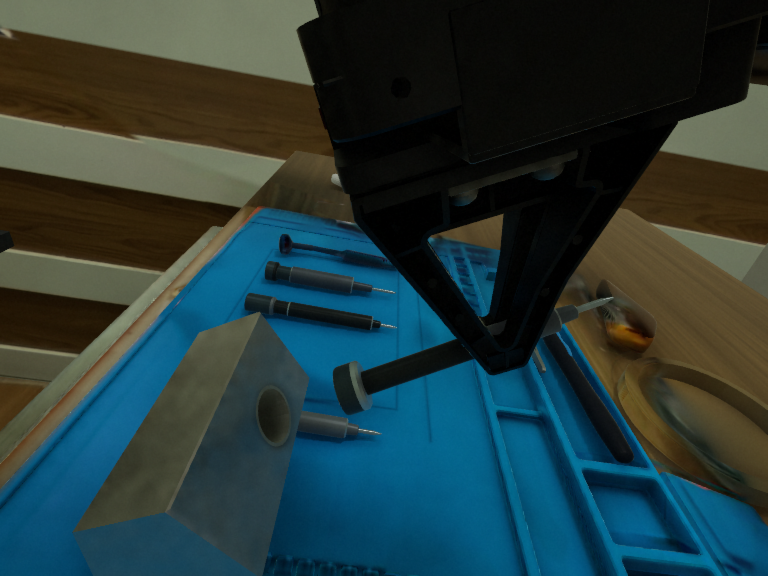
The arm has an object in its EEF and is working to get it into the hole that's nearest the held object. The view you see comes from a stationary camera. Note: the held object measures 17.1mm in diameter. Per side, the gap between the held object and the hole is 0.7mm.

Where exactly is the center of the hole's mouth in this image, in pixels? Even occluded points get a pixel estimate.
(274, 414)

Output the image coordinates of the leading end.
(340, 391)

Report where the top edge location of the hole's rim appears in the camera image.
(269, 388)

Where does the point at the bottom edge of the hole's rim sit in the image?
(279, 442)

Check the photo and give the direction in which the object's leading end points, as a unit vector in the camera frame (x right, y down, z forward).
[-0.94, 0.34, 0.04]

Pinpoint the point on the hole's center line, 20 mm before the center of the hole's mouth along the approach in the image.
(325, 401)

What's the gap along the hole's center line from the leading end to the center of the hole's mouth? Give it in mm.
24.2 mm

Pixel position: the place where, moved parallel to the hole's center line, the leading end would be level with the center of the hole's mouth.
(280, 408)

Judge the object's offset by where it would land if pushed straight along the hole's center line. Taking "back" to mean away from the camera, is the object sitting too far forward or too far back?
too far back

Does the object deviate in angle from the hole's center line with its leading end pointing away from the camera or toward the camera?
Toward

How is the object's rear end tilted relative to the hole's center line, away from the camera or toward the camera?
Away

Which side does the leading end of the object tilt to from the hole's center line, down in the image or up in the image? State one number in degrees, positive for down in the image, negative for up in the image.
4

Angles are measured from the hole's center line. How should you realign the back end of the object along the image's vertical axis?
Tilt it down

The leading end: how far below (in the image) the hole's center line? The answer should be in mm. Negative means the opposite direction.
-1.7

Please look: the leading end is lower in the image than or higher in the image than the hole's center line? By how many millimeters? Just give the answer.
Higher, 1.7 mm
